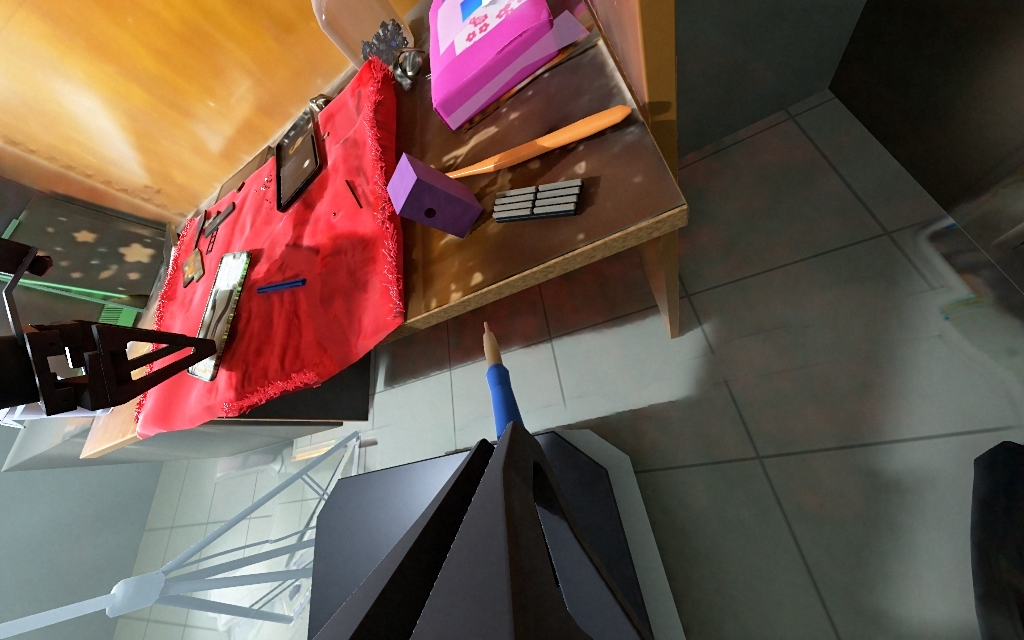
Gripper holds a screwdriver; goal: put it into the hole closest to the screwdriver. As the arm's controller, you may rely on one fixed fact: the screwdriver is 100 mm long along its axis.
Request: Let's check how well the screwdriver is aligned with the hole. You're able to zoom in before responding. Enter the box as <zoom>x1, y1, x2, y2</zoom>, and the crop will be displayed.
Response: <zoom>330, 110, 590, 370</zoom>
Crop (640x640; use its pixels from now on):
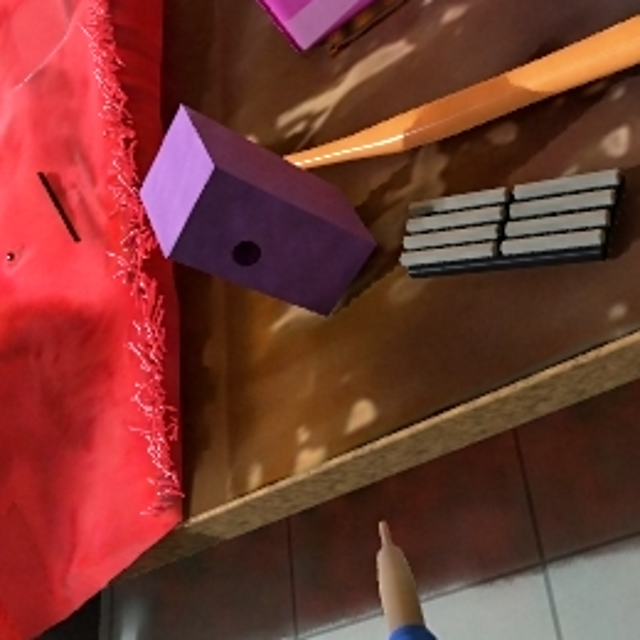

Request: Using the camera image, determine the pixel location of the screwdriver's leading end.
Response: (382, 524)

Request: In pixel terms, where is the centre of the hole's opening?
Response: (246, 253)

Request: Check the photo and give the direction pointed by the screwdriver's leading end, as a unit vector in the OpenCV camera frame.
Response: [-0.23, -0.71, 0.67]

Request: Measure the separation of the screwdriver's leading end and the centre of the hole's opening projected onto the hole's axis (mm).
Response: 93.7

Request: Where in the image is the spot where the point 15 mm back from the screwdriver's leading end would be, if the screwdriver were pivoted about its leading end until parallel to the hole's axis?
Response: (413, 584)

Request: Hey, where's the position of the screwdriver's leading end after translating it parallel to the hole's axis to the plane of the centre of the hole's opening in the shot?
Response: (245, 252)

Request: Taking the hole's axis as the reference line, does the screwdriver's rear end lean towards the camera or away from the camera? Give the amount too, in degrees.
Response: 11° towards

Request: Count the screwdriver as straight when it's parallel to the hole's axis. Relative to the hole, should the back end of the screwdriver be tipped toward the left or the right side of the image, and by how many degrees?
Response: Toward the right side, 10 degrees

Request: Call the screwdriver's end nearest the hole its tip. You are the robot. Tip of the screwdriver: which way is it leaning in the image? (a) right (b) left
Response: a

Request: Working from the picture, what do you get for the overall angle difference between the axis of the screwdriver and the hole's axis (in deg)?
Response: 15
